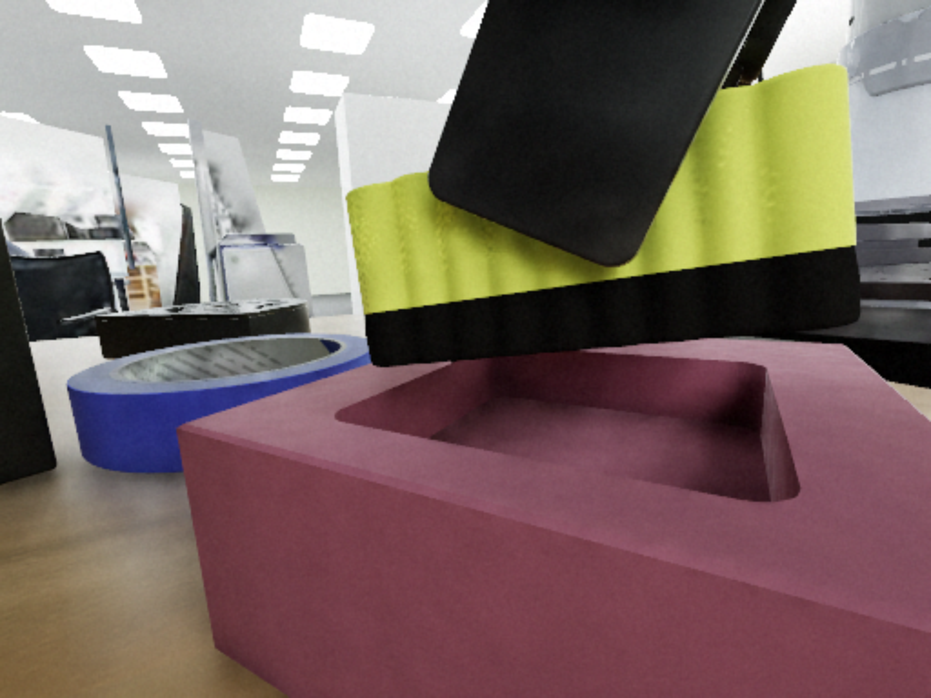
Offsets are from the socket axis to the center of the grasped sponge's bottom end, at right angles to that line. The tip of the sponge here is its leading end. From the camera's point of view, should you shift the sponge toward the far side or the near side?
The far side
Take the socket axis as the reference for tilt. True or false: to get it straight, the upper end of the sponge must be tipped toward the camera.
True
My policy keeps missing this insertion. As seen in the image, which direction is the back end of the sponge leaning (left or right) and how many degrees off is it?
Left, 7 degrees
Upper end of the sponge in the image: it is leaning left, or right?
left
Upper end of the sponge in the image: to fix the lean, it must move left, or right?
right
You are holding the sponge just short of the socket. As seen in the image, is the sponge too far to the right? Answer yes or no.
Yes
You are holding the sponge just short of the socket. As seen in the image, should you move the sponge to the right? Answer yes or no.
No
